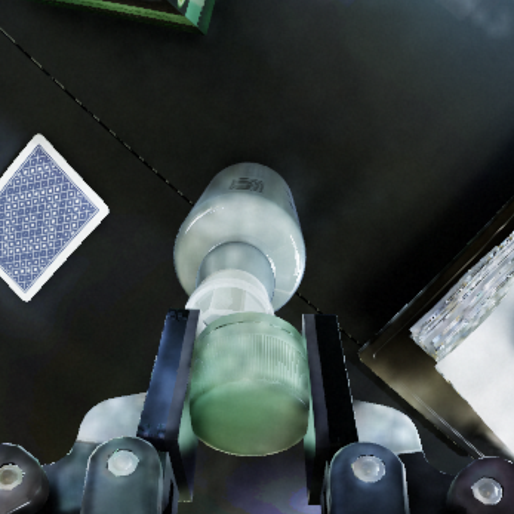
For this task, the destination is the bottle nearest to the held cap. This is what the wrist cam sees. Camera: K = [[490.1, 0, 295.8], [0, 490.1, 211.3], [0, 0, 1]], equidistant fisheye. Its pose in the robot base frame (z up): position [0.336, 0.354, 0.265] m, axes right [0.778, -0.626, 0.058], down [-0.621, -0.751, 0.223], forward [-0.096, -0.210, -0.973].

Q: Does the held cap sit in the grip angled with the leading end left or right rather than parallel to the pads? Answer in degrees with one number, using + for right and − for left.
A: -1
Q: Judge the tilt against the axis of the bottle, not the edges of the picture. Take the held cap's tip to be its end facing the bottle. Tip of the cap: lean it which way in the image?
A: Right
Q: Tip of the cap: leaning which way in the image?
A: Left
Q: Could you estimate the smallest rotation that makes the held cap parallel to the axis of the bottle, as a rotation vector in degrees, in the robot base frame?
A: [-11, 9, 0]
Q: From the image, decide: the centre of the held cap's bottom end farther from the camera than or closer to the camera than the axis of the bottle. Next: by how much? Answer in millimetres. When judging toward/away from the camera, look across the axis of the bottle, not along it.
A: Closer, 2.0 mm
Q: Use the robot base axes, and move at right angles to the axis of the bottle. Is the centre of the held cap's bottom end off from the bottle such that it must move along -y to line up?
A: No
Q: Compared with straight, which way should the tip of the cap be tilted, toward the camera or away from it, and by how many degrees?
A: Away from the camera, 14°
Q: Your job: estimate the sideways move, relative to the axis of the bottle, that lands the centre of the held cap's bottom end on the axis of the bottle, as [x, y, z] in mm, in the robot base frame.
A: [-5.5, 3.0, 0.0]
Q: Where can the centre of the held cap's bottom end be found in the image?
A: (250, 353)
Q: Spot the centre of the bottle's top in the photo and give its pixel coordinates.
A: (225, 346)
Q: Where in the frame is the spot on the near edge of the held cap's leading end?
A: (256, 311)
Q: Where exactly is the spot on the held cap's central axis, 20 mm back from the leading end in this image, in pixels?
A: (249, 423)
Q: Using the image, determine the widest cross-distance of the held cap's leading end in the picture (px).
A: 111 px
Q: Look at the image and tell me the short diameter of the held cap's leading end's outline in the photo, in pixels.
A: 79 px
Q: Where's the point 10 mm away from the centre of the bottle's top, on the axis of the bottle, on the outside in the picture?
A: (221, 368)
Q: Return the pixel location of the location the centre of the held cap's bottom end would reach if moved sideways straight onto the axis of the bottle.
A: (223, 358)
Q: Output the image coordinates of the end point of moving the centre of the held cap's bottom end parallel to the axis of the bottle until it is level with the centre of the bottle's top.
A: (251, 342)
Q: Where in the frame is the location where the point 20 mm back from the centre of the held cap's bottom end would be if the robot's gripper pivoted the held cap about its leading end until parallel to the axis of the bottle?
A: (247, 404)
